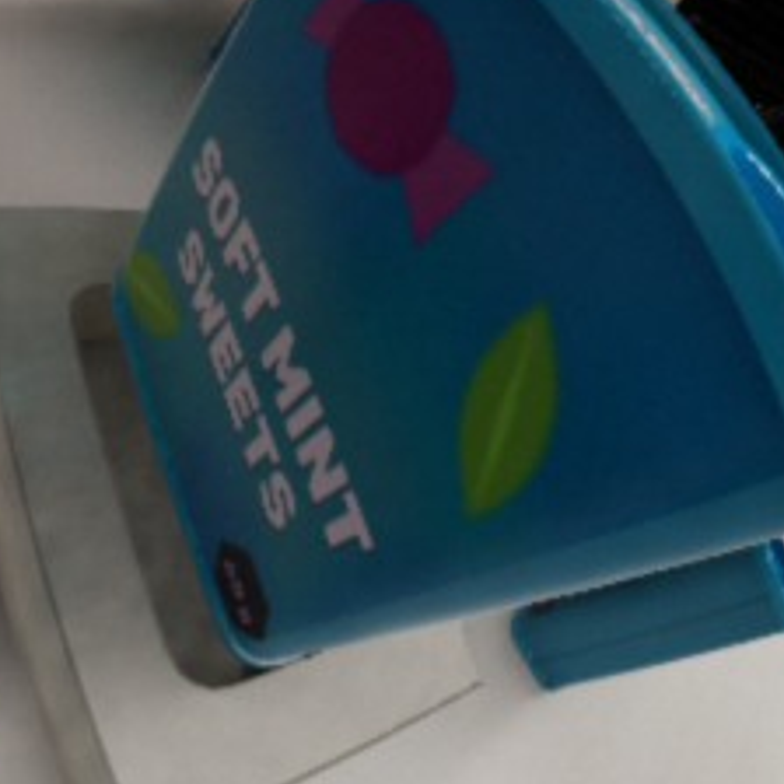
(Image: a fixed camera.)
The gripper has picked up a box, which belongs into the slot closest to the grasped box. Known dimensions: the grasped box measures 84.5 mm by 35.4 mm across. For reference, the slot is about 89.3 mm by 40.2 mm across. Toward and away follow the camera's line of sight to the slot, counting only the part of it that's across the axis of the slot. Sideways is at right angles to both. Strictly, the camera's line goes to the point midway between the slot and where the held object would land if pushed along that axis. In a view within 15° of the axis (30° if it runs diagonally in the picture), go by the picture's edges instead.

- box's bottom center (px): (242, 439)
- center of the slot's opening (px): (201, 457)
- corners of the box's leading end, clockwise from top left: (101, 270), (253, 258), (390, 617), (236, 681)
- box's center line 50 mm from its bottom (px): (385, 298)
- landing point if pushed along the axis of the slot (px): (222, 460)
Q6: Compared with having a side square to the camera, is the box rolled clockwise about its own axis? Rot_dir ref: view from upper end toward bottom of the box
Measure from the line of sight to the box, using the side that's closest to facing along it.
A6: yes
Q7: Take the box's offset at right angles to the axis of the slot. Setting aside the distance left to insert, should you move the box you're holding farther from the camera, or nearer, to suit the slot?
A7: Nearer
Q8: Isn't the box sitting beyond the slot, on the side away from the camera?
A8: Yes
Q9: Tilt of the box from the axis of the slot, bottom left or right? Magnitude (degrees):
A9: right, 0.7°
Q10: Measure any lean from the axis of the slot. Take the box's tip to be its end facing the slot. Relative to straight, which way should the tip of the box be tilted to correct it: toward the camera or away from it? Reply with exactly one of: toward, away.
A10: toward
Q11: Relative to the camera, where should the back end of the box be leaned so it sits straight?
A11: Away from the camera
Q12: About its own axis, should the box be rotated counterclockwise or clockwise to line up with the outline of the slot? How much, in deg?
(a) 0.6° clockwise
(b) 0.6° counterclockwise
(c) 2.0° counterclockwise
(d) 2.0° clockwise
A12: d
